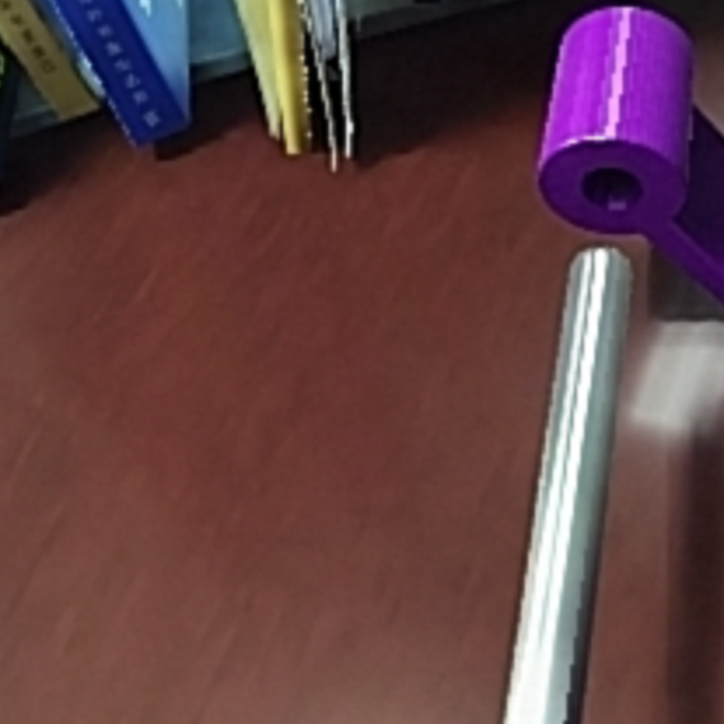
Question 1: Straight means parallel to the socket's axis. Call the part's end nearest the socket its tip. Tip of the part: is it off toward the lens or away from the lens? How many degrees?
Away from the lens, 2°
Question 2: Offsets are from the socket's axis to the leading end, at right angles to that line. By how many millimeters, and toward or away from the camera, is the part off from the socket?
4 mm toward the camera.
